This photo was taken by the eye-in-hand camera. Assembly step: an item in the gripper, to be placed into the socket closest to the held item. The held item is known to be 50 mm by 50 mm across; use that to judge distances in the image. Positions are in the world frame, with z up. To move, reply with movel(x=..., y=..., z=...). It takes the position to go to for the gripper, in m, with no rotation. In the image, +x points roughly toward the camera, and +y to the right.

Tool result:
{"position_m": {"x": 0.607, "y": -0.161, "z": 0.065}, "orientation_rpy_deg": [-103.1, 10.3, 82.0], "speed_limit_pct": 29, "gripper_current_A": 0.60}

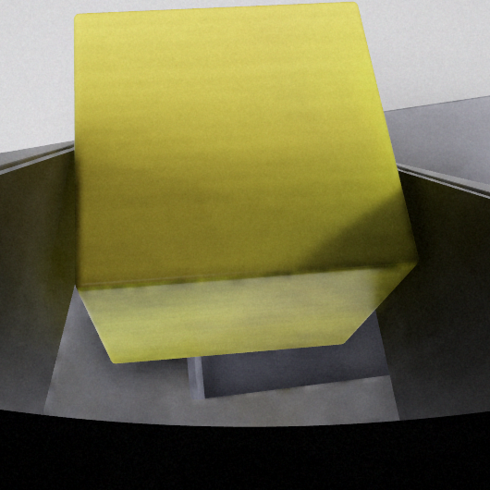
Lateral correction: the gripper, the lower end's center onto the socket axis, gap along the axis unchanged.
movel(x=0.611, y=-0.144, z=0.065)
